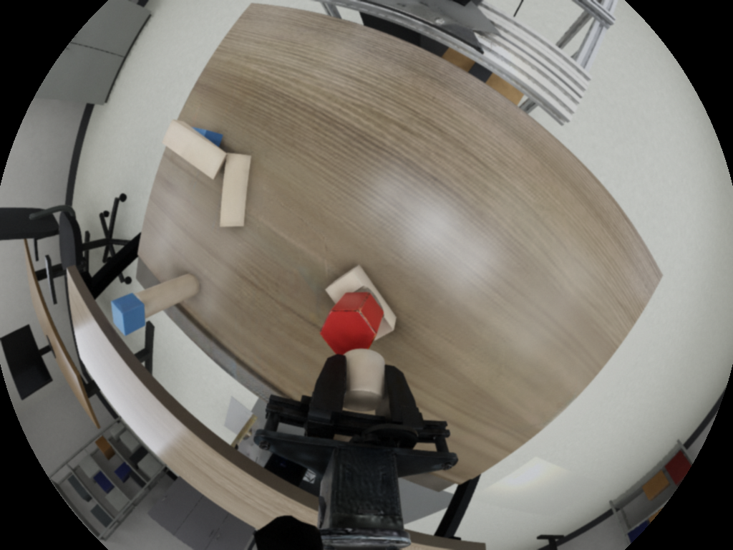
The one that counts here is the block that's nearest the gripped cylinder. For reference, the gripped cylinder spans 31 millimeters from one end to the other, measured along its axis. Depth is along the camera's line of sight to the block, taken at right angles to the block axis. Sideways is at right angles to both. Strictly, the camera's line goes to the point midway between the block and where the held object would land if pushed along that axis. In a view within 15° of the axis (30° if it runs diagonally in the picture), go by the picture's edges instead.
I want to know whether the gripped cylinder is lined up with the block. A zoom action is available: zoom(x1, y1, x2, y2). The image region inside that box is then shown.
zoom(300, 290, 450, 440)
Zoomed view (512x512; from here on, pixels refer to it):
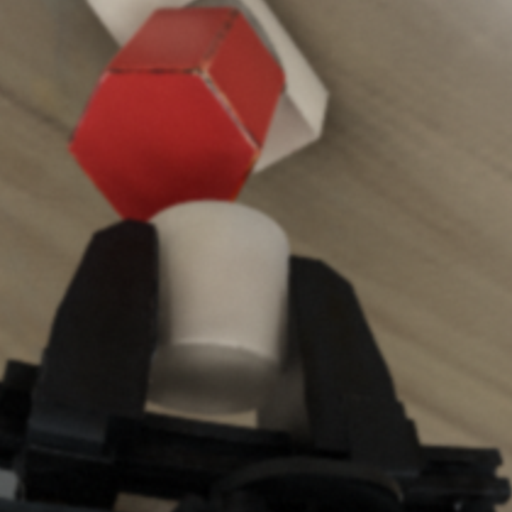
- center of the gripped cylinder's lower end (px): (214, 244)
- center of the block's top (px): (159, 151)
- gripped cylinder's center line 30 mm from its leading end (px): (205, 379)
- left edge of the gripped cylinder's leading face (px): (142, 228)
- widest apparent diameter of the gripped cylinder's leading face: 148 px
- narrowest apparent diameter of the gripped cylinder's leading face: 87 px
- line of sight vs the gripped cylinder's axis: 54°
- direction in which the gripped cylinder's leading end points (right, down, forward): [0.04, -0.57, 0.82]
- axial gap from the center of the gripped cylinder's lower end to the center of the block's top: 15.3 mm
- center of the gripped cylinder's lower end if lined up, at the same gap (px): (139, 187)
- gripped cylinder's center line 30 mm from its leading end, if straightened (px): (178, 339)
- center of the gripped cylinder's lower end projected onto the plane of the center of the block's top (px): (229, 205)

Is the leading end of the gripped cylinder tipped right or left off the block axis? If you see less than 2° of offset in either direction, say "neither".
left

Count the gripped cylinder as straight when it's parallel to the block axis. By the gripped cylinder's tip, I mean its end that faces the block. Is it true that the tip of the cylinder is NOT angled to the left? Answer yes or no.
no

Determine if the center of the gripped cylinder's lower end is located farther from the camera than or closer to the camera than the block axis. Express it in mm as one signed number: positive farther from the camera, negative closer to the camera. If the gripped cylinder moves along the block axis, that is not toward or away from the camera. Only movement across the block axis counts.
+5.1

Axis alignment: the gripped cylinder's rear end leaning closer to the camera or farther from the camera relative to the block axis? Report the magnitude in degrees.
farther, 16°
